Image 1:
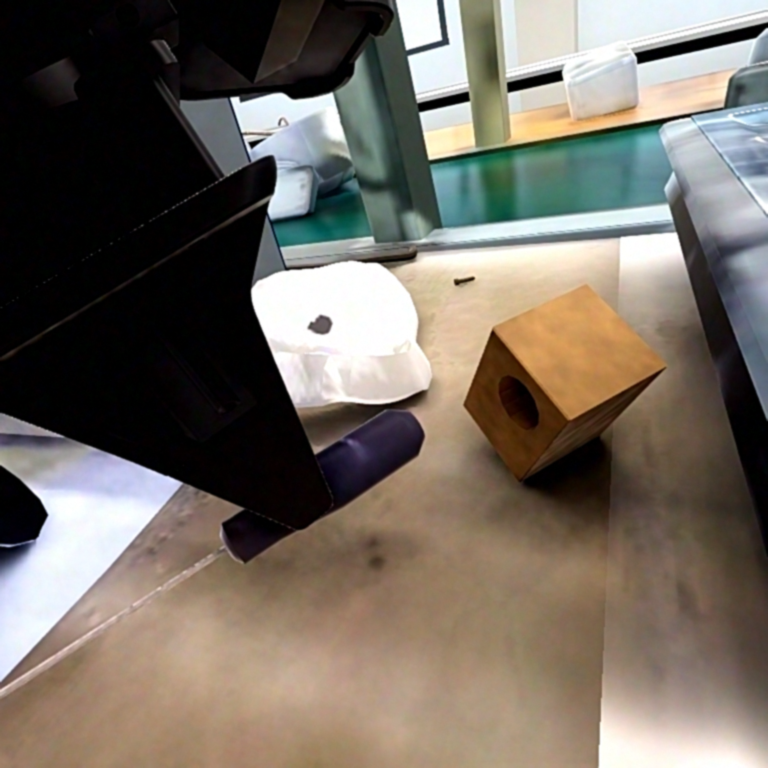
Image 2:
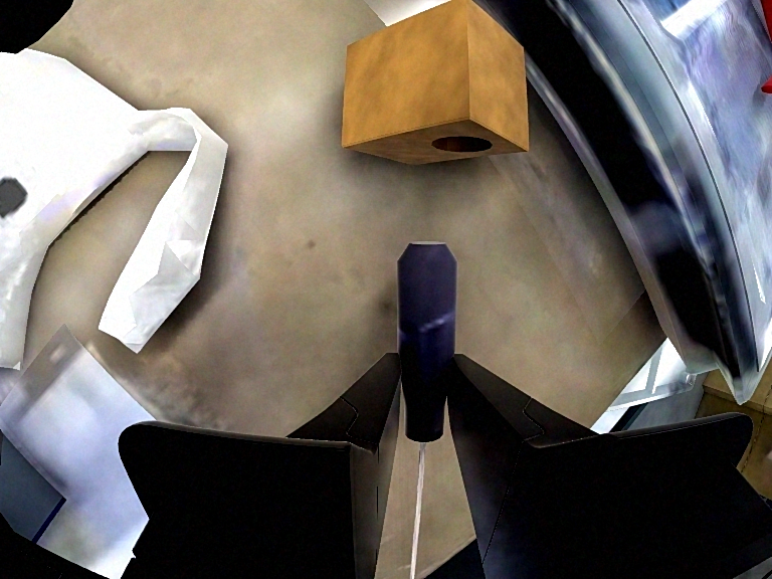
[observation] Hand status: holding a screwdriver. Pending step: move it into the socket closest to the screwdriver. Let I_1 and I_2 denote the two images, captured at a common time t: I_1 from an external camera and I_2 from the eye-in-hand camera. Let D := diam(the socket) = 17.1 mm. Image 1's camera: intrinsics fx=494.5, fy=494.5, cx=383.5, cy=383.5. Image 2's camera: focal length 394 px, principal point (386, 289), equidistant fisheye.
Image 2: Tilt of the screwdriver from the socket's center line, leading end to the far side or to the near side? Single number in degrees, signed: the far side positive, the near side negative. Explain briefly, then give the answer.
Leading end at (427, 242)
50 mm back along its center line: (423, 414)
If it were straight, that would be at (419, 423)
The difference has a component of 7.7 px to the far side
At about 1.42 px/mm, that's 7.7 / 1.42 = 5.4 mm
Its rear end leans asin(5.4 / 50) = 6° that way, so its leading end points to the near side
So: -6
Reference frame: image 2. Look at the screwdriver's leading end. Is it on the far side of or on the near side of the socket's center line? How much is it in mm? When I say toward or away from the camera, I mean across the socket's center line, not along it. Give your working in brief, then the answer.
Image 2: leading end at (427, 242), socket at (461, 144)
Image 1: leading end at (414, 425), socket at (517, 403)
Let g be the gap along the axis, d the offset away from image 2's camera, and s the offset to the right in image 2
s ≈ -8.7 mm
In image 2 it looks 25.3 mm out along the axis: 0.96 g + 0.26 d + 0.01 s = 25.3
In image 1 it looks -7.8 mm across the axis (down is positive): 0.95 d + 0.31 s = -7.8
Solving: g = 27.9 mm, d = -5.4 mm
So: 5.4 mm to the near side
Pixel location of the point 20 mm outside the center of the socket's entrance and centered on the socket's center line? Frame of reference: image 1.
(459, 433)
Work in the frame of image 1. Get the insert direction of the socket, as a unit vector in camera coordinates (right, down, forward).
[0.87, -0.40, 0.29]
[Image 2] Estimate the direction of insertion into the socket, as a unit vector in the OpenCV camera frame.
[0.03, -0.99, -0.10]
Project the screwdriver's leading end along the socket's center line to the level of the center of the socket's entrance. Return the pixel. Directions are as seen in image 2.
(429, 138)
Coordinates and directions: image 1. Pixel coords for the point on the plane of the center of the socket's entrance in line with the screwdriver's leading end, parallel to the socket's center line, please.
(494, 384)
